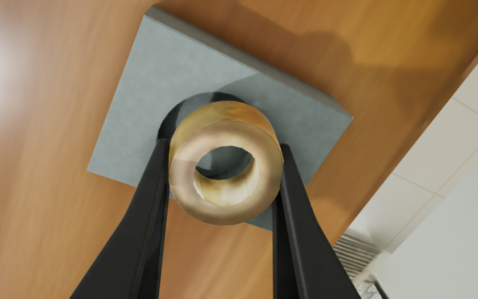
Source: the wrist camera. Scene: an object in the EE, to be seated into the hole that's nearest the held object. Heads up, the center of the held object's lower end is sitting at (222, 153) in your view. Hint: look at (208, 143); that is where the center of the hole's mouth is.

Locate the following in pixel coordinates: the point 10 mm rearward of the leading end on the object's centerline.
(222, 166)

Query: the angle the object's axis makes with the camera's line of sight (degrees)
30°

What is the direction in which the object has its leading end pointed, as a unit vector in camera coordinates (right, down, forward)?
[-0.04, -0.49, 0.87]

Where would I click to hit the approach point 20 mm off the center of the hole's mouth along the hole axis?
(210, 167)

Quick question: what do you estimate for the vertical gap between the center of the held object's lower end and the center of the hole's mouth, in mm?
13.9 mm

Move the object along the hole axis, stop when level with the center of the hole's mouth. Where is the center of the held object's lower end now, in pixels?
(219, 137)

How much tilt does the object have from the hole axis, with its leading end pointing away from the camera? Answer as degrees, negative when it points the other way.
0

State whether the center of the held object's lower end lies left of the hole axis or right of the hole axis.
Right

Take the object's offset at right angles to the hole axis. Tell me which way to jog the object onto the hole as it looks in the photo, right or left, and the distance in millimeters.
Left, 5.1 millimeters

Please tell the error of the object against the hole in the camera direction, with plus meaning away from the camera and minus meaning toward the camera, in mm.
-2.3 mm

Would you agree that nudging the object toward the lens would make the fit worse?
Yes

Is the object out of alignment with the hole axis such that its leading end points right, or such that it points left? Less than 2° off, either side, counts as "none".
Right

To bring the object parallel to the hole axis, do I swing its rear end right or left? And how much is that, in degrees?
Right, 4°
